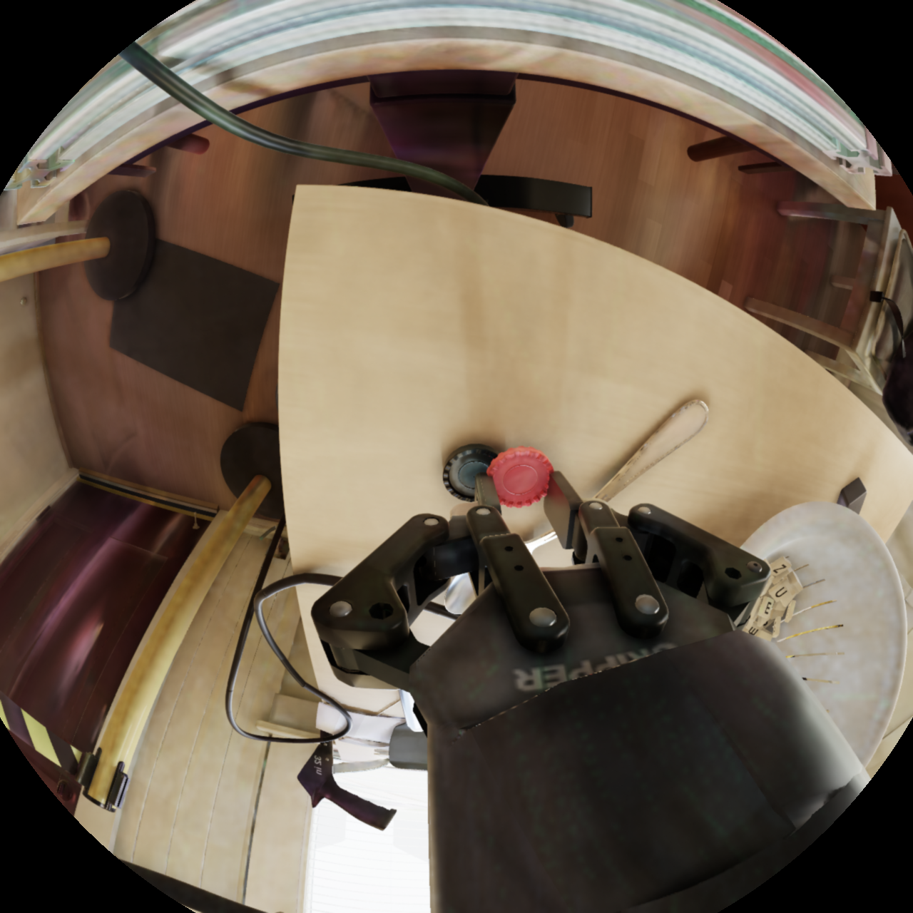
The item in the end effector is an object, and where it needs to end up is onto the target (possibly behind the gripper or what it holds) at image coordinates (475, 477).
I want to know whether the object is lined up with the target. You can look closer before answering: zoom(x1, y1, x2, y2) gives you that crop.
zoom(370, 330, 600, 560)
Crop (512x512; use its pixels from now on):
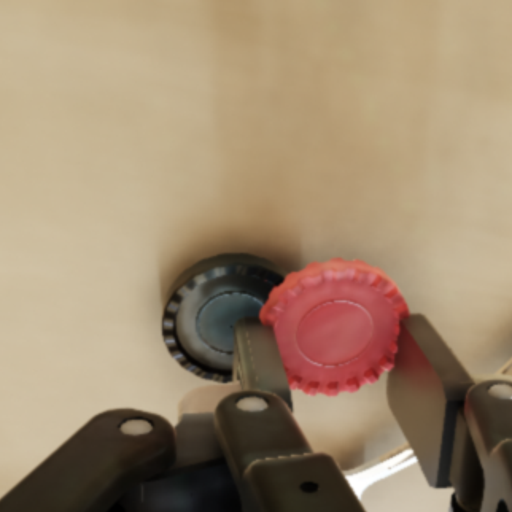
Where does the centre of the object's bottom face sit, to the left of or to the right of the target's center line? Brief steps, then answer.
Leading end at [331, 322], target at [234, 327]
Gap along the axis ≈ 7.5 mm
Pushed straight on, it lands at [325, 303]
Its miss has a component of 94.5 px to the right
Scale that way ≈ 4.57 px/mm
Offset = 94.5 / 4.57 = 20.7 mm
Answer: right
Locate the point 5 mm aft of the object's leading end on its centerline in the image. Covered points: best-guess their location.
[336, 336]
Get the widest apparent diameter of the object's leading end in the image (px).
150 px
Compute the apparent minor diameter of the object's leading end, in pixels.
122 px
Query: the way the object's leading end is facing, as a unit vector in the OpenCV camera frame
[-0.05, -0.51, 0.86]
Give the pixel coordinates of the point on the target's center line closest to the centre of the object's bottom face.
[237, 347]
